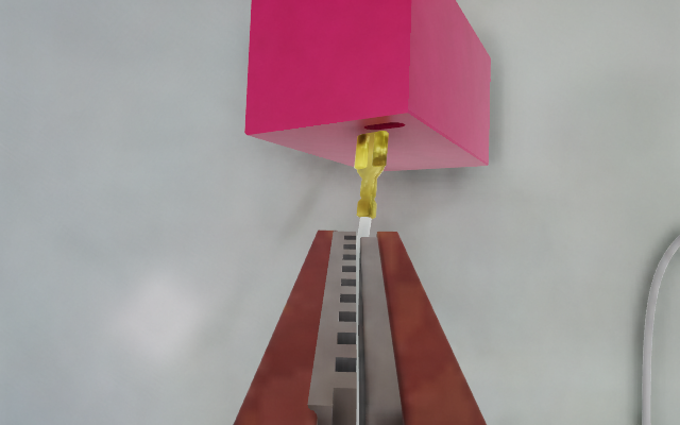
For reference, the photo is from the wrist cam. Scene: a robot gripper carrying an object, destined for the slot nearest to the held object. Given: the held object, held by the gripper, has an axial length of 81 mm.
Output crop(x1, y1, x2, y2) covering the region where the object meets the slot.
crop(270, 70, 450, 250)
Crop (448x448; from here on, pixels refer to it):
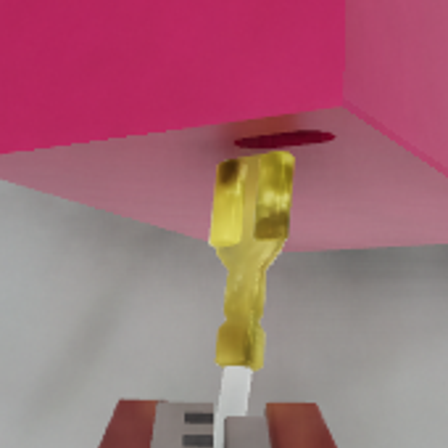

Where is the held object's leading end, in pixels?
(255, 154)

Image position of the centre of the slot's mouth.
(283, 140)

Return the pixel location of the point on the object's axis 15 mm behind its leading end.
(247, 327)

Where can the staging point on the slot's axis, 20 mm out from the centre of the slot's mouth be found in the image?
(275, 389)

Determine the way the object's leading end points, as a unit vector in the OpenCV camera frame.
[0.06, -0.97, 0.24]

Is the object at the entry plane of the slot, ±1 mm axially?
yes

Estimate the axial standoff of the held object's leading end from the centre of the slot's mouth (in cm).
0.04 cm

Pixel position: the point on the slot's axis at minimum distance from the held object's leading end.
(283, 144)

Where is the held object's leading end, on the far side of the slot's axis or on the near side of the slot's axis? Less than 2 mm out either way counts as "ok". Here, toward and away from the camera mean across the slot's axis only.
far side

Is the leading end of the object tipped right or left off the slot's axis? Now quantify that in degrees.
0°

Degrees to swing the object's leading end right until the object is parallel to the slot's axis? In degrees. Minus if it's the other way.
0

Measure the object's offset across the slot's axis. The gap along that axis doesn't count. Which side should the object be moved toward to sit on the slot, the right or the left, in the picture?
right

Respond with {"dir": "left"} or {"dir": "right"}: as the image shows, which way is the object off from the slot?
{"dir": "left"}

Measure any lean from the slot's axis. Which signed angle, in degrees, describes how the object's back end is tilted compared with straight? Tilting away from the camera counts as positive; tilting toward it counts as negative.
-11°

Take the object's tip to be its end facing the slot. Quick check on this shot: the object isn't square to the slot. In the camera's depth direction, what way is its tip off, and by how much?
Away from the camera, 11°
